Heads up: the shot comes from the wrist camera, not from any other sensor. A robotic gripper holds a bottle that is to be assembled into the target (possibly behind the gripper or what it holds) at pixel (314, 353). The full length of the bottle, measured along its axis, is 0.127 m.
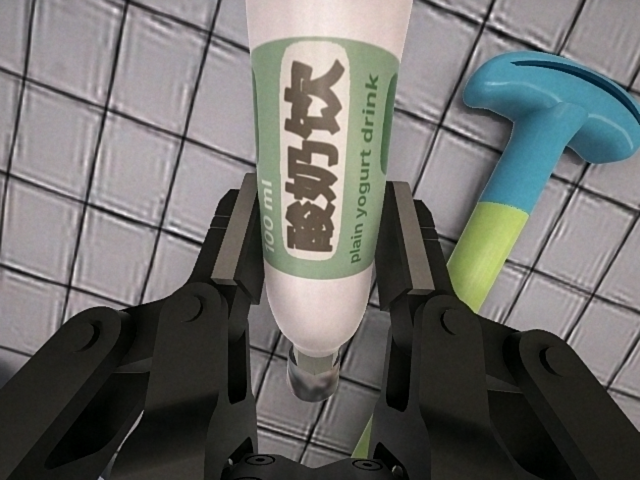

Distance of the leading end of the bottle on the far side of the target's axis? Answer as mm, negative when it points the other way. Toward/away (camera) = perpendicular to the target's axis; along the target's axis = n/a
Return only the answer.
-5.7

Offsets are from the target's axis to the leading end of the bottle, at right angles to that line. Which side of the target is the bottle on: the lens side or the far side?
the lens side
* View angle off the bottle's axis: 37.6°
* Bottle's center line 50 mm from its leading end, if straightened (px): (322, 245)
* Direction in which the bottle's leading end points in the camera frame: [-0.04, 0.91, 0.42]
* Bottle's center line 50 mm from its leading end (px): (320, 257)
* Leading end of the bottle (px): (315, 353)

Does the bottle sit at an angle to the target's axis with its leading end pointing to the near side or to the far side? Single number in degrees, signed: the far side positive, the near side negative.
16.7

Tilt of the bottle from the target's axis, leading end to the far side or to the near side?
Far side
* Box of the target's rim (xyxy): [292, 339, 336, 369]
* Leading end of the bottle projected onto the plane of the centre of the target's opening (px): (315, 361)

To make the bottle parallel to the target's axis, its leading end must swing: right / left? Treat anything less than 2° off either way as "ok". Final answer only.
ok
